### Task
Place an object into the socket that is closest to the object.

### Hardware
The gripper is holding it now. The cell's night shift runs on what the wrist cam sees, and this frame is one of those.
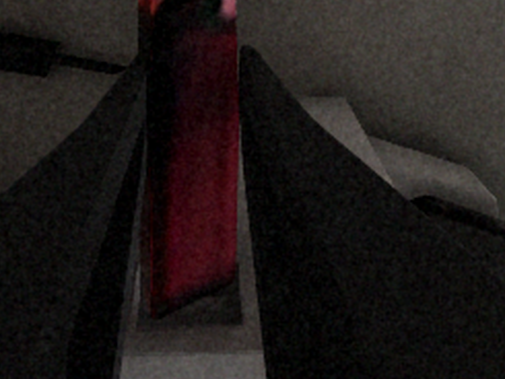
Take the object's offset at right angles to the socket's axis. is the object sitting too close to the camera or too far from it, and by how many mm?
too close to the camera, 2 mm

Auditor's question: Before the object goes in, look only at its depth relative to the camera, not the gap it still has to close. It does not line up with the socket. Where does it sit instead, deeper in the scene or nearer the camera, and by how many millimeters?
Nearer the camera, 2 mm

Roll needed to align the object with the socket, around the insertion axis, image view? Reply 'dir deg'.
cw 25

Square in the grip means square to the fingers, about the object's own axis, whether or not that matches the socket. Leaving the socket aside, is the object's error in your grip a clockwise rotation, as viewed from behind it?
No
